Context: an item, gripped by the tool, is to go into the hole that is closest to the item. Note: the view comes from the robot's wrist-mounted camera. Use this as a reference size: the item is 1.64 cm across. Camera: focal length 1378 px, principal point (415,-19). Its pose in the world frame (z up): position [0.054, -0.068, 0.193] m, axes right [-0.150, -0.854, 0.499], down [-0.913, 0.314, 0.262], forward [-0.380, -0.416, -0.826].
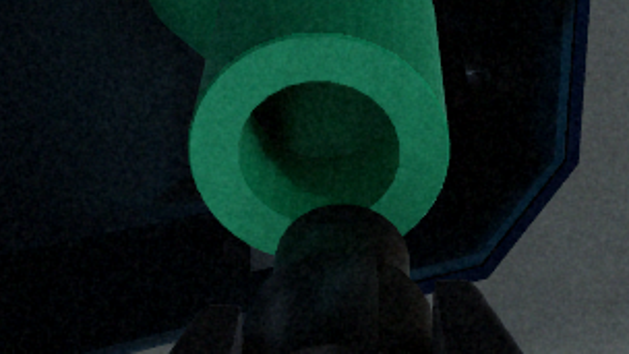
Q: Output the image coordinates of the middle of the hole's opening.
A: (319,153)
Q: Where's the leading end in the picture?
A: (342,258)
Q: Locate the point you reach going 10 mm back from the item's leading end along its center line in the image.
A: (339,322)
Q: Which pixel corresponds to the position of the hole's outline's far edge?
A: (316,223)
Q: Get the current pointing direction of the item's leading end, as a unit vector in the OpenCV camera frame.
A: [-0.03, -0.37, 0.93]
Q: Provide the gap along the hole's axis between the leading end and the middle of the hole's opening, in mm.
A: 24.0 mm
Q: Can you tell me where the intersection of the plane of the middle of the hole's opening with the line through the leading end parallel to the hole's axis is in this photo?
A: (345,135)
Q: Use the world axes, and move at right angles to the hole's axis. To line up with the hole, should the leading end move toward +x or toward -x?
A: -x
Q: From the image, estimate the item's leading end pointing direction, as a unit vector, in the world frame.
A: [-0.01, -0.48, -0.88]
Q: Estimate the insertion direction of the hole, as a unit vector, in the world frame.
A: [0.00, -0.47, -0.88]
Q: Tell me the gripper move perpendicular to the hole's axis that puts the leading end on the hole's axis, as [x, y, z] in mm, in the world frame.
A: [-1.8, 2.9, -1.6]
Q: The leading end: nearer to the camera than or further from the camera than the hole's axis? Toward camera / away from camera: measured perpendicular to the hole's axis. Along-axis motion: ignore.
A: Nearer
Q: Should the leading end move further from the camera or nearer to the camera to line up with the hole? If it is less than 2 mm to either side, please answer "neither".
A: Further
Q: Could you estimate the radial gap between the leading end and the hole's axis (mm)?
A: 3.7 mm
